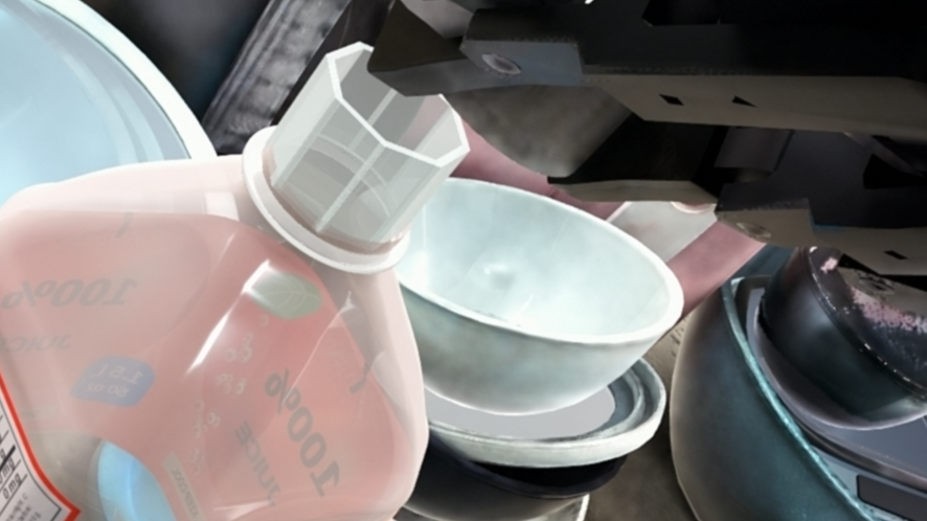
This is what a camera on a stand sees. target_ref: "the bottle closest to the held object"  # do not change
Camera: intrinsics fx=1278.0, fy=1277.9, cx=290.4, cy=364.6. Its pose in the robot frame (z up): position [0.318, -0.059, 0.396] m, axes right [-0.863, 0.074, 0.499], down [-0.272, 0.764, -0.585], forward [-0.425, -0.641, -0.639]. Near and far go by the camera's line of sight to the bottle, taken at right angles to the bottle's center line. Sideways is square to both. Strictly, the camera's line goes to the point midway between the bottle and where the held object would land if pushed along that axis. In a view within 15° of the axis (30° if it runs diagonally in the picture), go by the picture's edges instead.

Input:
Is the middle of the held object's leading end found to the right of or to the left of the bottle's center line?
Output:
right
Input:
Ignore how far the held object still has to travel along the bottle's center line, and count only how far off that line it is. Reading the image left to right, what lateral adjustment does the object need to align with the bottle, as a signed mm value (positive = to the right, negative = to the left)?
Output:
-12.2 mm
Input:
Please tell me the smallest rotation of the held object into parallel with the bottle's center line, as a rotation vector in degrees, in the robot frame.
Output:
[-1, 4, 0]
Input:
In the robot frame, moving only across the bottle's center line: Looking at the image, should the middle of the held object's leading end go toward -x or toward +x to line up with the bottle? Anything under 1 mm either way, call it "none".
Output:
+x
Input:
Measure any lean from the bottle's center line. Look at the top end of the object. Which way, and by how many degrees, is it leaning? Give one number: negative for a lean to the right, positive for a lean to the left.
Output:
-3°
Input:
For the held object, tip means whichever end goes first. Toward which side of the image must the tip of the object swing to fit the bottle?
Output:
Right
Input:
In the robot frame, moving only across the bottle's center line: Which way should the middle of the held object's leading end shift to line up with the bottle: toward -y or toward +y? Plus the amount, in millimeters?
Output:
0.7 mm +y
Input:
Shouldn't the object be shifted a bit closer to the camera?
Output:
Yes
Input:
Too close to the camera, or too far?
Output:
Too far.
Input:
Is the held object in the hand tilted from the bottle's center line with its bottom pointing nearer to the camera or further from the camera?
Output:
nearer
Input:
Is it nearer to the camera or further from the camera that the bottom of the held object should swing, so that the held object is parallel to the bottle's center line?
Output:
further
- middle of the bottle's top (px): [399, 102]
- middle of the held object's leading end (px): [499, 101]
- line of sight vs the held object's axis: 69°
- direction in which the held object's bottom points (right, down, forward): [-0.56, 0.58, 0.59]
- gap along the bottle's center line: 7.0 mm
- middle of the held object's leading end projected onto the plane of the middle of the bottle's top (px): [473, 132]
